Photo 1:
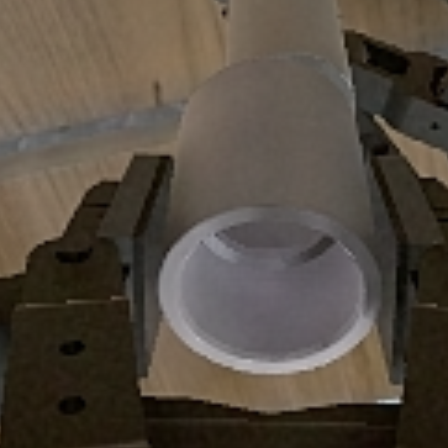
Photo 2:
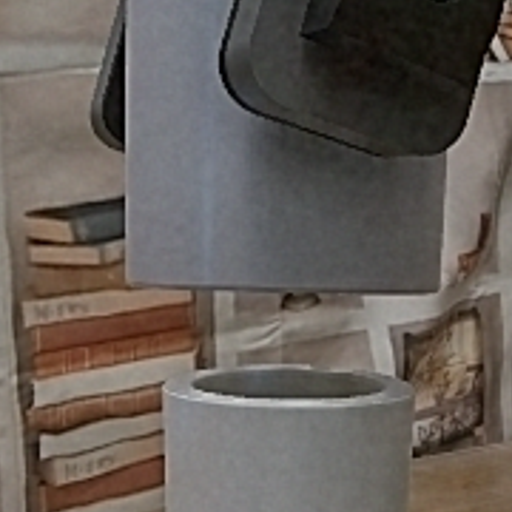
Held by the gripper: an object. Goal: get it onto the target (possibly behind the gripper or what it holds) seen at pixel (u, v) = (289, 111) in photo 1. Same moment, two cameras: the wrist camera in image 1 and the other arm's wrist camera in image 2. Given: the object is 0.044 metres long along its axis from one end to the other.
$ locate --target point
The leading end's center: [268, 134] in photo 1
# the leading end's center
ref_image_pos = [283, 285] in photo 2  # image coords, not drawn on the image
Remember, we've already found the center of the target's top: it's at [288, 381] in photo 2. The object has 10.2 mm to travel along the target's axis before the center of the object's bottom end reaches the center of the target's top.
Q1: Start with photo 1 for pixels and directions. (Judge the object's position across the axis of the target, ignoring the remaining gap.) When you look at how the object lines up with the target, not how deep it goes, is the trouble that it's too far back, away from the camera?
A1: No
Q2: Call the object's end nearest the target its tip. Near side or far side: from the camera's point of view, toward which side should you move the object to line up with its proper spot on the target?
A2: Far side
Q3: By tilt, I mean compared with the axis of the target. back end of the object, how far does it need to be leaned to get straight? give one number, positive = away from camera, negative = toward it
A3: +2°
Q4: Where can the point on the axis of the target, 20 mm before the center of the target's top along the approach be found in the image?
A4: [293, 171]
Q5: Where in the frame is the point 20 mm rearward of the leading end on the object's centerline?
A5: [268, 197]
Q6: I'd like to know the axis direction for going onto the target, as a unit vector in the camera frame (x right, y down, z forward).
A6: [0.03, -0.51, 0.86]
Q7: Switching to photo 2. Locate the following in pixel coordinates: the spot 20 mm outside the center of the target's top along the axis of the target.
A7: [288, 196]
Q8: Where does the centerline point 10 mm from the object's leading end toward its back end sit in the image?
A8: [285, 195]
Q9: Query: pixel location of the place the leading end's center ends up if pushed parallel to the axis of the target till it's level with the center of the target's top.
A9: [282, 374]
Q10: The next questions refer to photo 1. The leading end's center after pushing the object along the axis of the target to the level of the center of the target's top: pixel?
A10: [267, 105]
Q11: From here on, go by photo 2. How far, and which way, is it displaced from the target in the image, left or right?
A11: 0.6 mm left
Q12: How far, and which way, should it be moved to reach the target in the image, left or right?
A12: 0.6 mm right
